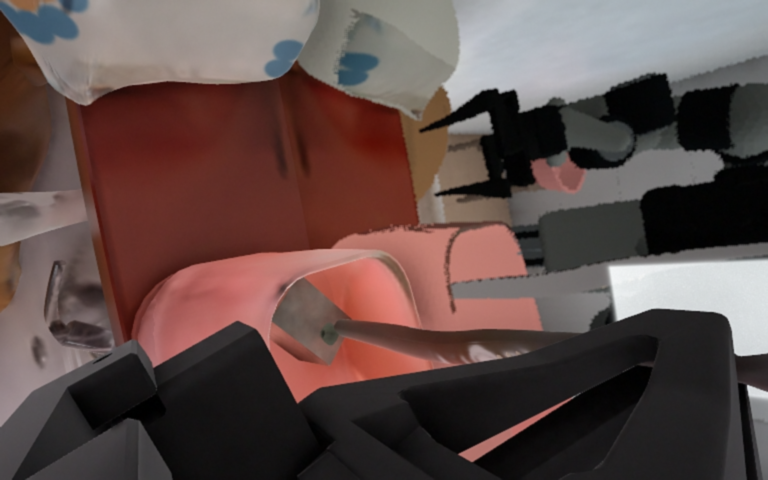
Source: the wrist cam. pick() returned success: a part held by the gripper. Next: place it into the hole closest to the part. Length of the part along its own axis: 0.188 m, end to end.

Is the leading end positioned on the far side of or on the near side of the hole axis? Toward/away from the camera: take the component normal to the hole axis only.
far side
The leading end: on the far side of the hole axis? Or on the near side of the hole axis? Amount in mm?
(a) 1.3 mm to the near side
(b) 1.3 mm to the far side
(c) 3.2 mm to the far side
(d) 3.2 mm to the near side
b
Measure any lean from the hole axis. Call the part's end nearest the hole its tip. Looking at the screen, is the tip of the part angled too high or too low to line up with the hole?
Too high
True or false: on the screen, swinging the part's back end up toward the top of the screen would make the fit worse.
False
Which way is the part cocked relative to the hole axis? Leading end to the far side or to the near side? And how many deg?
far side, 12°
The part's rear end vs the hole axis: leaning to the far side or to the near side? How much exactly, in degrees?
near side, 12°
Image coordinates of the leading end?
(341, 327)
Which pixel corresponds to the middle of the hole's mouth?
(329, 334)
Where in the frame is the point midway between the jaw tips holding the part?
(696, 334)
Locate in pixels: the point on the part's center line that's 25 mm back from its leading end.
(367, 332)
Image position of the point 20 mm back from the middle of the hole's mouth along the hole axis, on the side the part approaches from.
(356, 337)
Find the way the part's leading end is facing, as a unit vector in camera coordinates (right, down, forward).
[-0.52, 0.09, 0.85]
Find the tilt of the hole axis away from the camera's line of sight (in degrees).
37°
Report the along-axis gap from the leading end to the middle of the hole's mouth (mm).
6.9 mm
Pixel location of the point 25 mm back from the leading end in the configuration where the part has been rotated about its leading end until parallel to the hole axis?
(378, 330)
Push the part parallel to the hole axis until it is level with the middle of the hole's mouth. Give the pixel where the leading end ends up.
(332, 326)
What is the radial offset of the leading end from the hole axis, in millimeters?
3.8 mm
